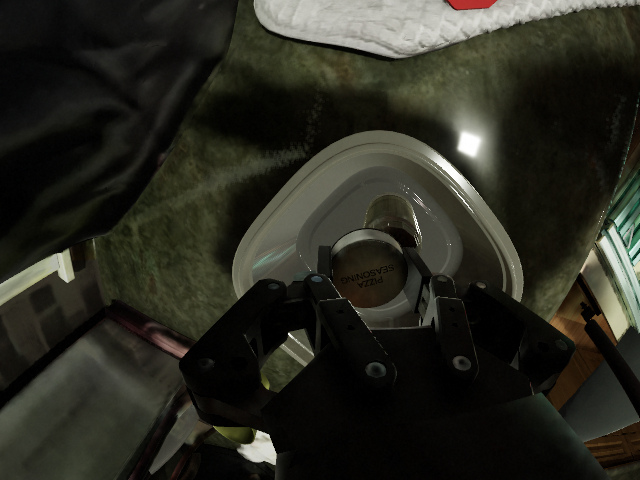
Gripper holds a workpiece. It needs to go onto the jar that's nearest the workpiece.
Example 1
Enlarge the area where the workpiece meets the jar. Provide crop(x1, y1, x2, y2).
crop(290, 160, 480, 350)
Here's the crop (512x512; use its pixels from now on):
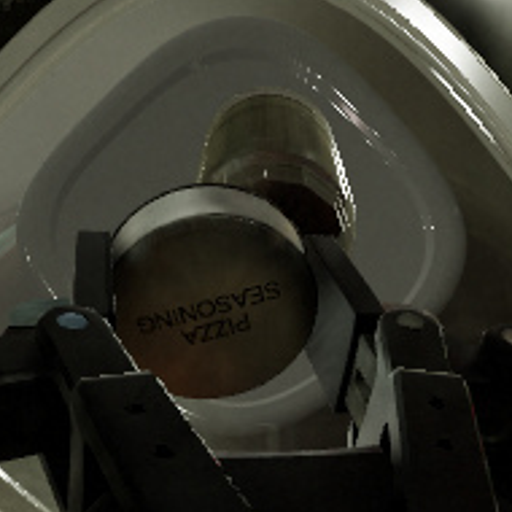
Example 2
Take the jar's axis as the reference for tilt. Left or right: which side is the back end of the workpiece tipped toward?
Right
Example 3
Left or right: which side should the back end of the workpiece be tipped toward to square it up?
Left
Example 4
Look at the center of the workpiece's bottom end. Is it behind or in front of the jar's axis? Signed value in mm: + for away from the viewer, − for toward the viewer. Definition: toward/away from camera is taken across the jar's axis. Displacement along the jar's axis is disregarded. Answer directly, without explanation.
1
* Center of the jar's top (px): (271, 252)
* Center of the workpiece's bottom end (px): (205, 278)
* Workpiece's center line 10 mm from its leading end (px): (209, 302)
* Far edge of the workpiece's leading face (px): (199, 364)
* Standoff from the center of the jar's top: 14 mm
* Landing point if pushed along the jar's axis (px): (209, 252)
